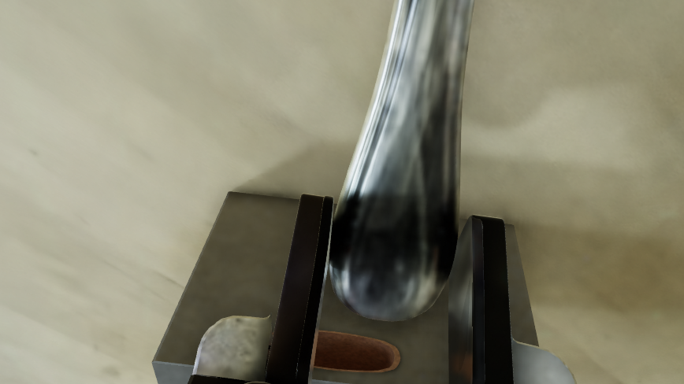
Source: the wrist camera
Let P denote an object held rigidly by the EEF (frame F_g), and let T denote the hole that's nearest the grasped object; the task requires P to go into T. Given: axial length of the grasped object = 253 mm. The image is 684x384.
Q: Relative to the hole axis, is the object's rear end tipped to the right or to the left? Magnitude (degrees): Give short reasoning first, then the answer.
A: Leading end at [379, 317]
50 mm back along its center line: [412, 133]
If it were straight, that would be at [407, 150]
The difference has a component of 4.6 px to the right
At about 5.24 px/mm, that's 4.6 / 5.24 = 0.9 mm
Its rear end leans asin(0.9 / 50) = 1° that way, so its leading end points to the left
Answer: right, 1°
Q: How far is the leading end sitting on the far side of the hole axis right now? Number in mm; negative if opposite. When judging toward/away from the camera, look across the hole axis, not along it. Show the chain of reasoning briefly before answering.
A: Leading end at [379, 317], hole at [332, 350]
Gap along the axis ≈ 13.2 mm
Pushed straight in, it lands at [374, 348]
Its miss has a component of 7.1 px further from the camera
Scale that way ≈ 3.31 px/mm
Offset = 7.1 / 3.31 = 2.1 mm
Answer: 2.1
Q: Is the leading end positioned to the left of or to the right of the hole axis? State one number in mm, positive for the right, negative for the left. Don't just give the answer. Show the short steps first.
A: Leading end at [379, 317], hole at [332, 350]
Gap along the axis ≈ 13.2 mm
Pushed straight in, it lands at [374, 348]
Its miss has a component of 41.2 px to the right
Scale that way ≈ 3.85 px/mm
Offset = 41.2 / 3.85 = 10.7 mm
Answer: 10.7
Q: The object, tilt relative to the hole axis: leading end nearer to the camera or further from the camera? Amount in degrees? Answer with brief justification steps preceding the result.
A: Leading end at [379, 317]
50 mm back along its center line: [412, 133]
If it were straight, that would be at [407, 150]
The difference has a component of 18.7 px further from the camera
At about 2.88 px/mm, that's 18.7 / 2.88 = 6.5 mm
Its rear end leans asin(6.5 / 50) = 7° that way, so its leading end points nearer to the camera
Answer: nearer, 7°
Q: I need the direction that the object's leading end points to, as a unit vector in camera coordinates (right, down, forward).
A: [-0.12, 0.84, 0.53]
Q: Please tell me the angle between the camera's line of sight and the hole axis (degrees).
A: 34°
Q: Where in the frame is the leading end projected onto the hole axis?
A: [335, 318]
